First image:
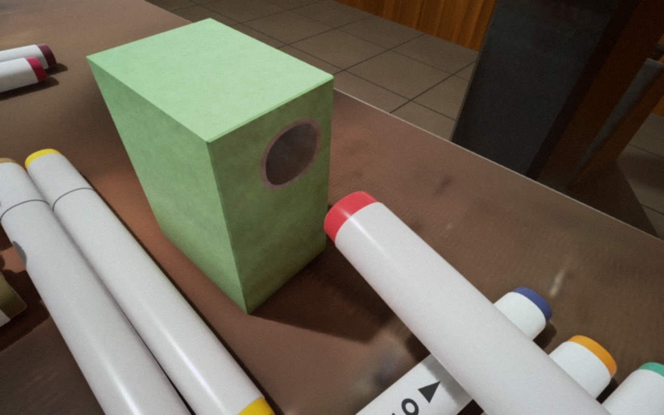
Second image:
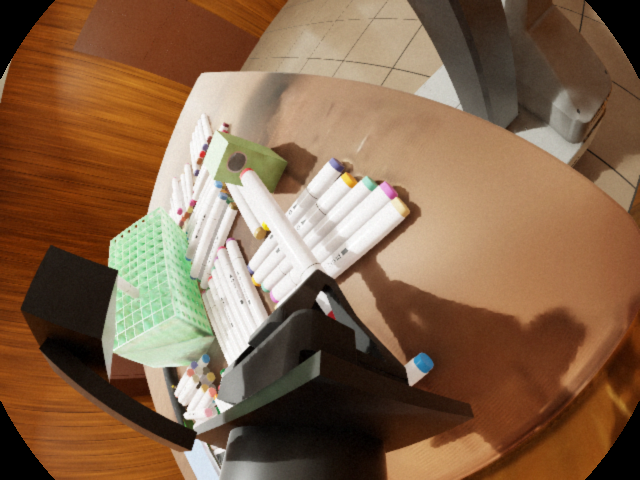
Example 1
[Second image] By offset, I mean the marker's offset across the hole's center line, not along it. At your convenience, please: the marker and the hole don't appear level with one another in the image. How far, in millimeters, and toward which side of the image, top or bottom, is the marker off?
Toward the bottom, 4.7 mm
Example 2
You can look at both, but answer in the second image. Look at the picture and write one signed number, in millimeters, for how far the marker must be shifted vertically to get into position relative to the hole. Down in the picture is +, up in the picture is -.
-4.7 mm
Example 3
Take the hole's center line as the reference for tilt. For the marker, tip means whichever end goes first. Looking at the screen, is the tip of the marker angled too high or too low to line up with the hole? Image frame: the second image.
Too high
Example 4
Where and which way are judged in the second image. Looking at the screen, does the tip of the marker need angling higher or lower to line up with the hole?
Lower
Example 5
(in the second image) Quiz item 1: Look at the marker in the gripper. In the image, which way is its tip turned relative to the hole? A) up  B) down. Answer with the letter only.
A
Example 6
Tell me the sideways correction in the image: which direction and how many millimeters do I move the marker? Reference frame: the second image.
Left, 1.6 mm
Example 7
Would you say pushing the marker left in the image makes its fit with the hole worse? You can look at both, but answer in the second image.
No
